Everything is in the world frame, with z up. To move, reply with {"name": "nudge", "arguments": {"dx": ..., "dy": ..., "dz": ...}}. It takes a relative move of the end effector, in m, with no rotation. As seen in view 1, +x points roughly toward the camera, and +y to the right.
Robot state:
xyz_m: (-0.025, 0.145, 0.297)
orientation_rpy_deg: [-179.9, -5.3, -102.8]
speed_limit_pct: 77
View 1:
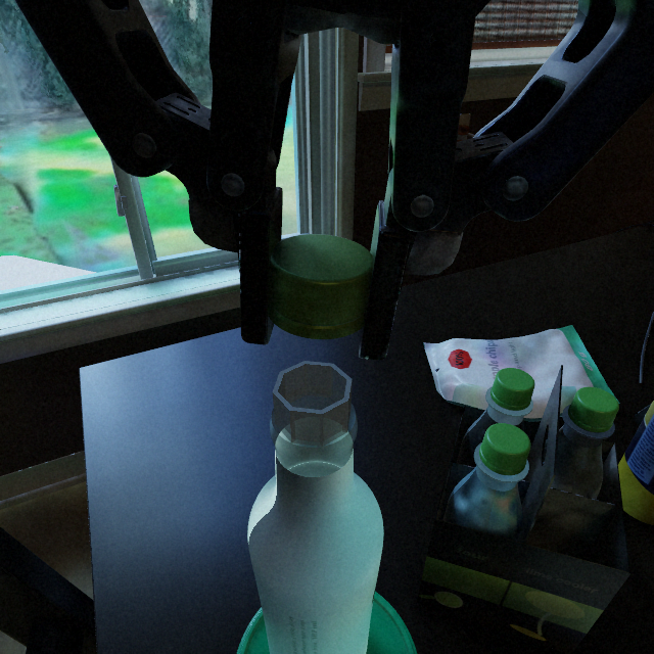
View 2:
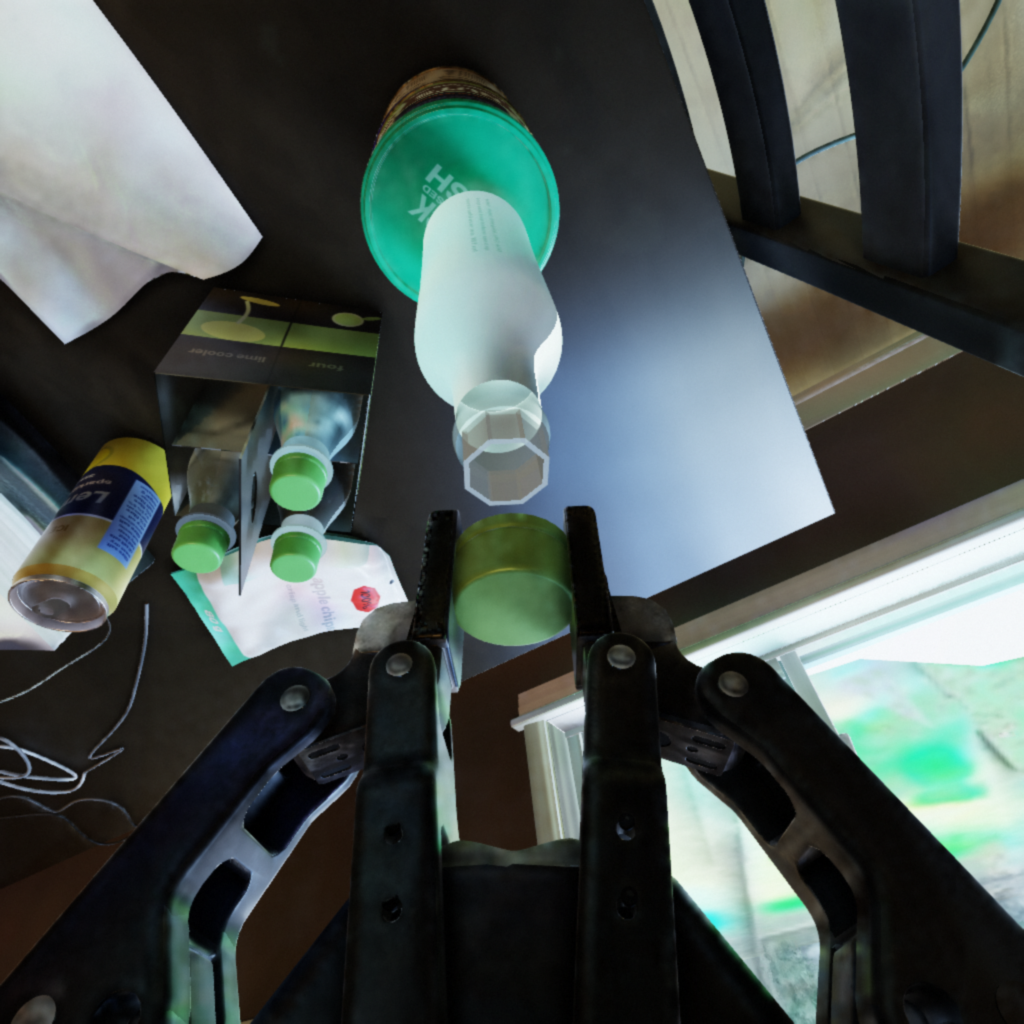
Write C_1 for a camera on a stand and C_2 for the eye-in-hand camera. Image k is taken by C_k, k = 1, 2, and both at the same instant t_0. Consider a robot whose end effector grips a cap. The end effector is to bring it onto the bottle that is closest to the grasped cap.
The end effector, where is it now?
(-0.025, 0.145, 0.297)
